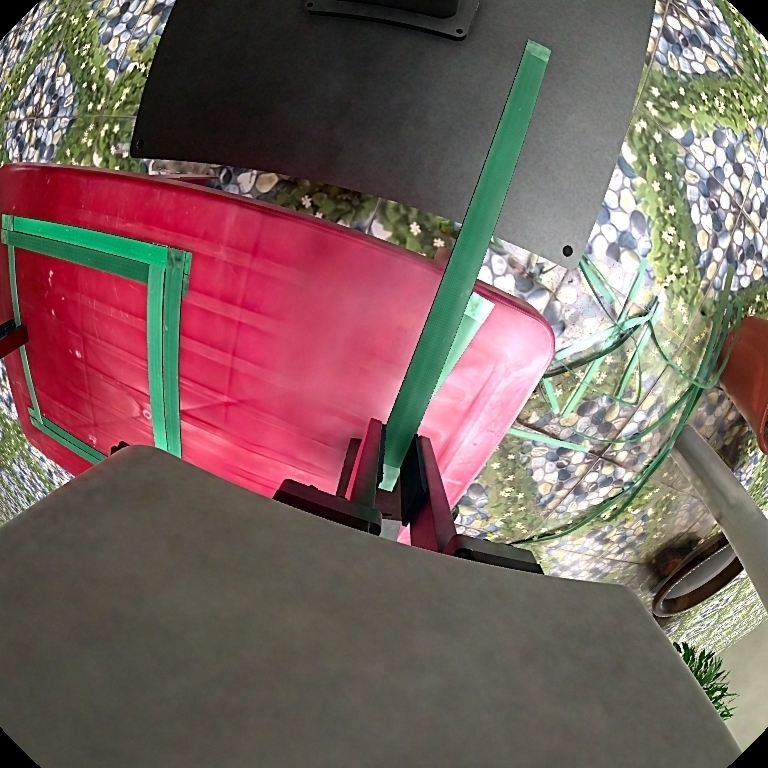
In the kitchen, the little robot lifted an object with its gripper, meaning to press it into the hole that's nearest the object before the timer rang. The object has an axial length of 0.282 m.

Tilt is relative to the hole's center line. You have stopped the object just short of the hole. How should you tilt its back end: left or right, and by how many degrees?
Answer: Left, 13°

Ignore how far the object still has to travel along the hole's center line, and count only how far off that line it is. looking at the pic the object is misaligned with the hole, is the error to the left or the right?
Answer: to the left

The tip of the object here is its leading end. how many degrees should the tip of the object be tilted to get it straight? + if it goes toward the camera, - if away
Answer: -18°

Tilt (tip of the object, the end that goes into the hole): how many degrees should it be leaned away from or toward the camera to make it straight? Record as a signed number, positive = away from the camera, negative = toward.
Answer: 18°

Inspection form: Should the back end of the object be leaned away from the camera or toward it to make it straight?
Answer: The back end should be leaned 18° toward the camera.

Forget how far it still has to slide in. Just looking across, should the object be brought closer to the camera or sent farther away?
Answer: farther away

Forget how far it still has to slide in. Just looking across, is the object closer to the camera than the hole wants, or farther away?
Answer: closer
